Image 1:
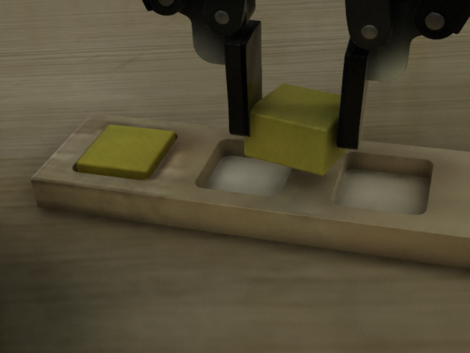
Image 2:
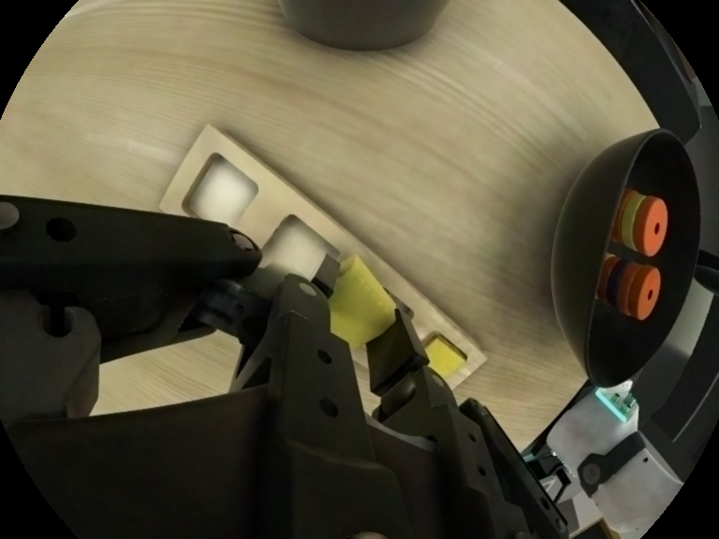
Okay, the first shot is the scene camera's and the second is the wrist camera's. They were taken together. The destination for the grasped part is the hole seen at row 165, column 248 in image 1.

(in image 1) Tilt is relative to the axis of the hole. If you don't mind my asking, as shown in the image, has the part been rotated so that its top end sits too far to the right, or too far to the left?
Its top end sits 3.7° too far to the right.
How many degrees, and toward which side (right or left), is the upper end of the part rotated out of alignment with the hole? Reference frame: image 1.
3.7° to the right
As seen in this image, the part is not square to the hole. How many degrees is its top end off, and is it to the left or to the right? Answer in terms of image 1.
3.7 degrees, to the right
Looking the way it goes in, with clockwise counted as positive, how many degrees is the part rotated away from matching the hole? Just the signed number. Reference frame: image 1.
+12.0
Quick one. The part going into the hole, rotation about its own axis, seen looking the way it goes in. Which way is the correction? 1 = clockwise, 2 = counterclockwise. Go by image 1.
2
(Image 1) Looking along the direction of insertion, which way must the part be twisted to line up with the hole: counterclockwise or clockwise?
counterclockwise
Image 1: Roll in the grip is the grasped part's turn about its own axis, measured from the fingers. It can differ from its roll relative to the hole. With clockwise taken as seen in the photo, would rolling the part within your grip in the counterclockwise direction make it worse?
No
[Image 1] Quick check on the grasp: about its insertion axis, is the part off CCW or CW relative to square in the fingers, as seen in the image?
CW
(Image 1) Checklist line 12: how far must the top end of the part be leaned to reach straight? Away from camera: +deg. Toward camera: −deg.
-5.2°
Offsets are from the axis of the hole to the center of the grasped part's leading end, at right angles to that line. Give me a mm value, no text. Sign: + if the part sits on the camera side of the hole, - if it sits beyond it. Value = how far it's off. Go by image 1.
13.2
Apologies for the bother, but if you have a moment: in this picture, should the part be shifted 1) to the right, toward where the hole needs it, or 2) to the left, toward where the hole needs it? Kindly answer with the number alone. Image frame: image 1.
2
